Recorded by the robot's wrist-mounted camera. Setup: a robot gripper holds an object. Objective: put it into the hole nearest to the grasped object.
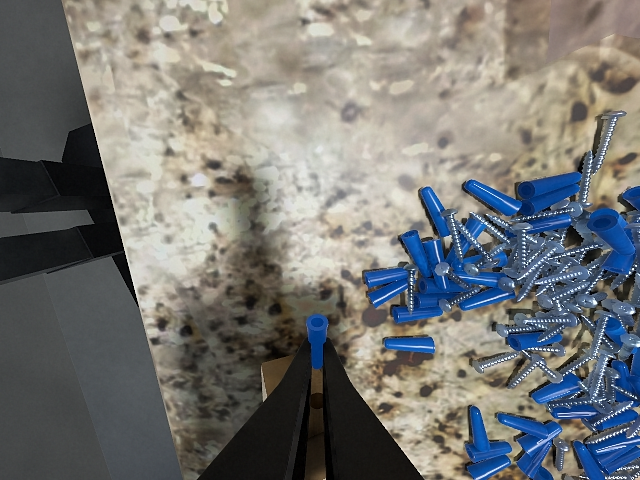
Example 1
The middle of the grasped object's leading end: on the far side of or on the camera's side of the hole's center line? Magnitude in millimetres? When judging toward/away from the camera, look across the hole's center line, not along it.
Far side, 3.0 mm

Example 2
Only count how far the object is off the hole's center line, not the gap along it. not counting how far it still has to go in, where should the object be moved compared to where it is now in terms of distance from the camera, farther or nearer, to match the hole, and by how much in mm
nearer, 3.0 mm

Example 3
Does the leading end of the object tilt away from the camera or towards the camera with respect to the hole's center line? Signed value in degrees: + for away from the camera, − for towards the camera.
14

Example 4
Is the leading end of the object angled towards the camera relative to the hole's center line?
No
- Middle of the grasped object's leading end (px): [317, 365]
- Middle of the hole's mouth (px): [317, 400]
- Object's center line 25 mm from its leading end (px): [317, 327]

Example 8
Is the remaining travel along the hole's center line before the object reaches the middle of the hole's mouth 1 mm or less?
No
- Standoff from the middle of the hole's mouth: 16.7 mm
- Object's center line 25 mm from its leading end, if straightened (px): [317, 317]
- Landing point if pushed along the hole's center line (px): [317, 395]
